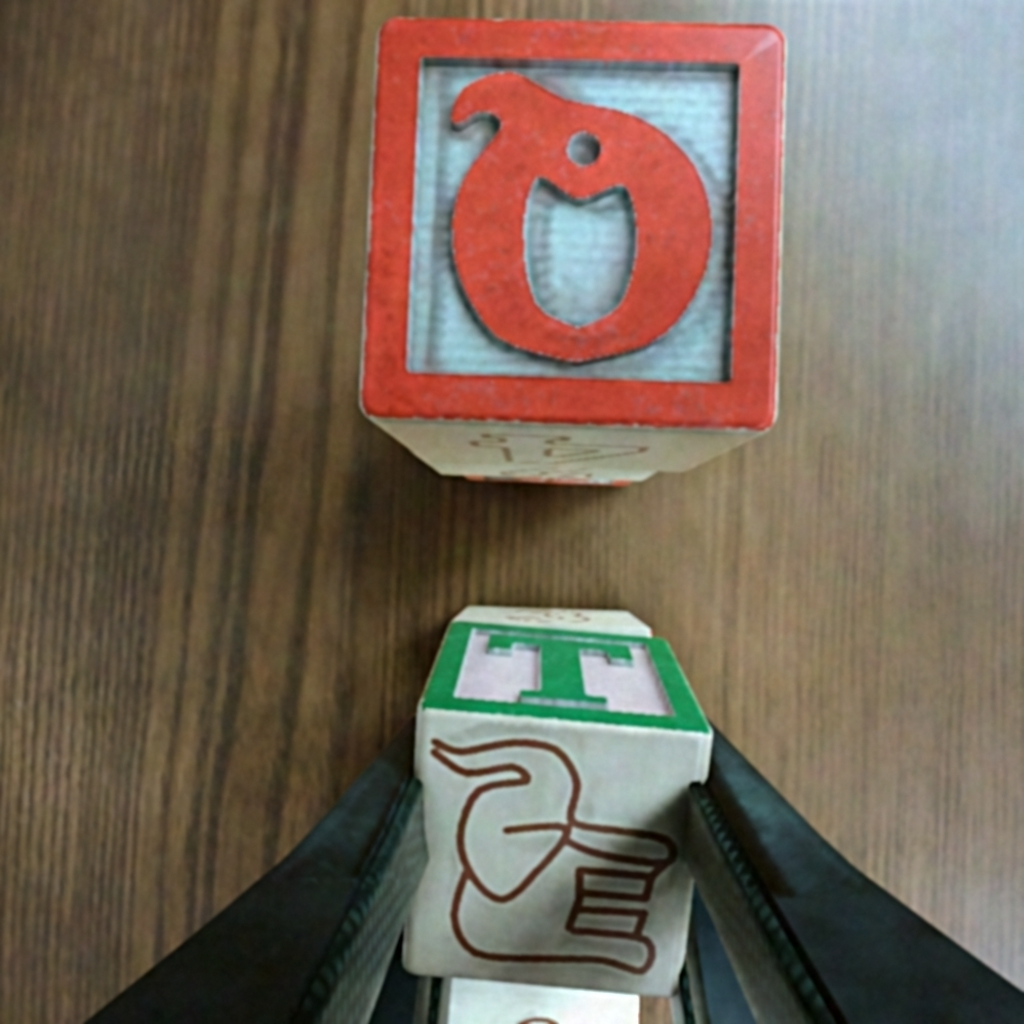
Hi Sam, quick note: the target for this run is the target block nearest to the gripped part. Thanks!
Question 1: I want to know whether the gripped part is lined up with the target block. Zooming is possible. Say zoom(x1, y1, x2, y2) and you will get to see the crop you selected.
zoom(340, 530, 810, 1000)
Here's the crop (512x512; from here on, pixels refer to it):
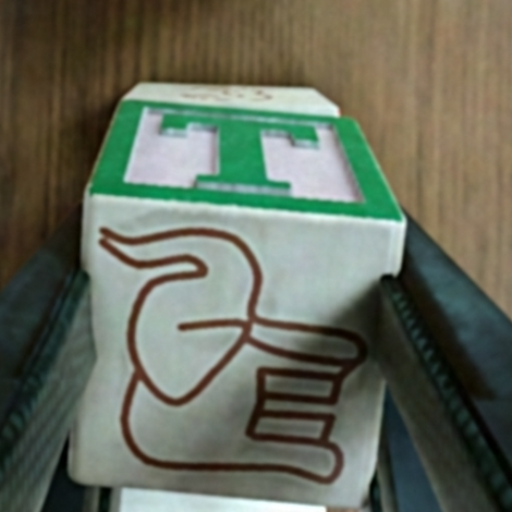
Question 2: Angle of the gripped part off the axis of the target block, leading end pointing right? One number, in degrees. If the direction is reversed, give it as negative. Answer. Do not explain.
0
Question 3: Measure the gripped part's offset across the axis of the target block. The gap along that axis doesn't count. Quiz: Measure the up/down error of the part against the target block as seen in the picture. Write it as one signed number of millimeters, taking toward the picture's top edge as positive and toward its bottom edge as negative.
+1 mm
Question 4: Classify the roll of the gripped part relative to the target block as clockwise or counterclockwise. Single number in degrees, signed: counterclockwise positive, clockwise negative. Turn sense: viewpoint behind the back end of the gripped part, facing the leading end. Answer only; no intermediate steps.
-3
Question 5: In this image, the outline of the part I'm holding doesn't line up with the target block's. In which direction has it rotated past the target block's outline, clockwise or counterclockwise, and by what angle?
Clockwise, 3°.
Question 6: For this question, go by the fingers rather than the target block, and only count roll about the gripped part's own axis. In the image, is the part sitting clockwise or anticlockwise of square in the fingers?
clockwise
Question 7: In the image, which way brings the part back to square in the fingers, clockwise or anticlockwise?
anticlockwise
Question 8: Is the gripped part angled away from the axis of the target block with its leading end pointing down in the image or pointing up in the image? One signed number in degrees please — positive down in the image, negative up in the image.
-11
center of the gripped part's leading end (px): [227, 218]
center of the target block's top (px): [225, 215]
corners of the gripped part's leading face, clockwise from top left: [120, 95], [356, 116], [331, 337], [105, 316]
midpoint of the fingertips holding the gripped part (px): [228, 246]
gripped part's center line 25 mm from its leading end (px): [230, 329]
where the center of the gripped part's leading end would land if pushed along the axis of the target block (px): [226, 209]
